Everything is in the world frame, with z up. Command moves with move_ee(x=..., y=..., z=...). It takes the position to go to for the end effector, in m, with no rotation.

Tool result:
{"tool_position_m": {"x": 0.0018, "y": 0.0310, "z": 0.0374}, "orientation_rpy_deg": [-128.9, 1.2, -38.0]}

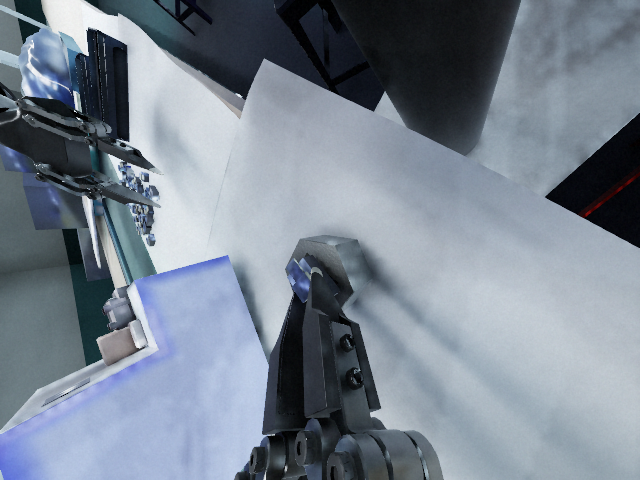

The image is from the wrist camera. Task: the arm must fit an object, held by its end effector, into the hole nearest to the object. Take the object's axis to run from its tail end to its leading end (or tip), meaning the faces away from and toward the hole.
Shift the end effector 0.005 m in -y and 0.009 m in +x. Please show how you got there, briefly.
Now at {"x": 0.0018, "y": 0.0310, "z": 0.0374}
Move by {"x": 0.0090, "y": -0.0050, "z": 0.0000}
x: 0.0018 + 0.0090 = 0.0108
y: 0.0310 - 0.0050 = 0.0260
z: 0.0374 + 0.0000 = 0.0374
=> move_ee(x=0.0108, y=0.0260, z=0.0374)
